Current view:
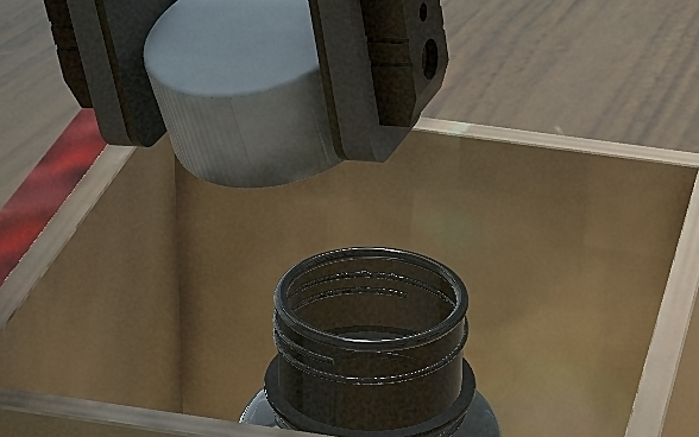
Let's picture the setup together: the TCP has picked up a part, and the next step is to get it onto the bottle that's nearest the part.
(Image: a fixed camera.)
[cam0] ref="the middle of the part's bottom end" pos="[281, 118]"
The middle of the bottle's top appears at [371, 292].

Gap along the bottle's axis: 25 mm

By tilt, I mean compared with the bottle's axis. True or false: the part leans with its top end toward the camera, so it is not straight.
True
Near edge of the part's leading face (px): [283, 185]
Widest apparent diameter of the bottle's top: 195 px
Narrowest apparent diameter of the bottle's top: 99 px

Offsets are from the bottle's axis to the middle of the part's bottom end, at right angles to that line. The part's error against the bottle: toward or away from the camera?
Away

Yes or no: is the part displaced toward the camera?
No
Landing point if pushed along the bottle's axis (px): [282, 252]
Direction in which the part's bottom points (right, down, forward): [0.16, 0.72, 0.67]

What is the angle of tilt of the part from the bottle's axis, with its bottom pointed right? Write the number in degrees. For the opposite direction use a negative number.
14

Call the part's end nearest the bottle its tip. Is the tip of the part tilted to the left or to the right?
The tip is tilted to the right.

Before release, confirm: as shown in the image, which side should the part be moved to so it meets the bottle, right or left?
Right

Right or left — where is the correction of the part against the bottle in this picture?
Right
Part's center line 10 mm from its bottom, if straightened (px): [280, 63]
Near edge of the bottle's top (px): [373, 344]
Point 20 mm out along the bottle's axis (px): [373, 186]
